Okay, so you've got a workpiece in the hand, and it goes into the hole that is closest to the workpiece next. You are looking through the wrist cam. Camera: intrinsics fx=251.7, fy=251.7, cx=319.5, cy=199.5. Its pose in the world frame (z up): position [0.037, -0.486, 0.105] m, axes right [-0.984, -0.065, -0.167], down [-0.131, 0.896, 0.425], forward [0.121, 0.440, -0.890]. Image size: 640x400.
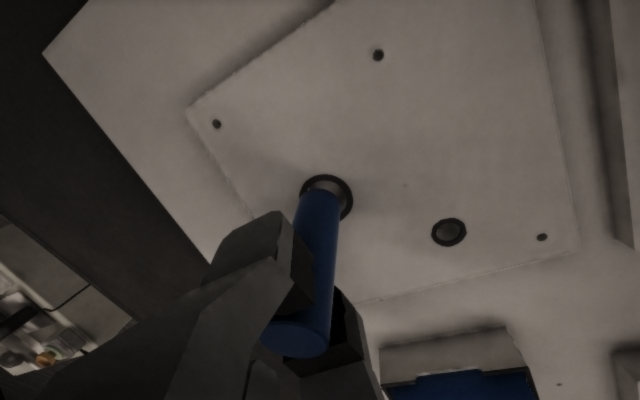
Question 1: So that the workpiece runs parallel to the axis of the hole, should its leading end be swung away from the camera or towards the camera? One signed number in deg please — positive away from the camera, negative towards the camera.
9
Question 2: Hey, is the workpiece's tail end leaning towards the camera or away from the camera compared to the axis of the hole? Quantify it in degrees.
away, 9°
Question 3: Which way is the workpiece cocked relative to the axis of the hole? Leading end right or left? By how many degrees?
left, 6°
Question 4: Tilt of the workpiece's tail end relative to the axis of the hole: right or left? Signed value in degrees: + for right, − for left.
6
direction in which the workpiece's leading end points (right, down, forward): [0.12, -0.58, 0.81]
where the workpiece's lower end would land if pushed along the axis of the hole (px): (321, 199)
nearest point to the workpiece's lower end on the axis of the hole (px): (323, 206)
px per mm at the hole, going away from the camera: 2.2
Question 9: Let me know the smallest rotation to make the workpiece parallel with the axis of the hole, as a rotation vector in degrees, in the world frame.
[10, 3, 0]
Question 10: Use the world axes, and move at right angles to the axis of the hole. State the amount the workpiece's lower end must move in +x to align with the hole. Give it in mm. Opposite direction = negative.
-1.5
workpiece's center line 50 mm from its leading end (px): (292, 340)
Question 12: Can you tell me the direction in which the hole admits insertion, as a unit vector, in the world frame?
[0.00, 0.00, -1.00]
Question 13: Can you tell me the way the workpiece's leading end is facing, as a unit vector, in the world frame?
[0.06, -0.17, -0.98]
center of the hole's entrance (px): (325, 200)
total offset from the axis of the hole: 1.5 mm
